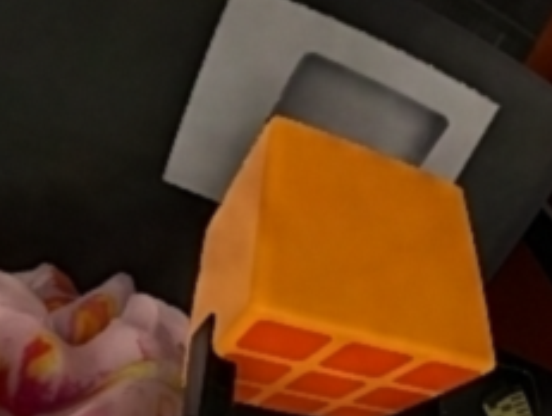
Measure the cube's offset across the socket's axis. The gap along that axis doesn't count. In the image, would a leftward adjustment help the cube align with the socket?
No
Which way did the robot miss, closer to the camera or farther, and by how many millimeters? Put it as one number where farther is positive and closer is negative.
+5.5 mm
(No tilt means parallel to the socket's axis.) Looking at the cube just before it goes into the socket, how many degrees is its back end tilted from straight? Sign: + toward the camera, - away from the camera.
-26°
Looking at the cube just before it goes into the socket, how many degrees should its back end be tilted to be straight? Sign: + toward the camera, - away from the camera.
+26°
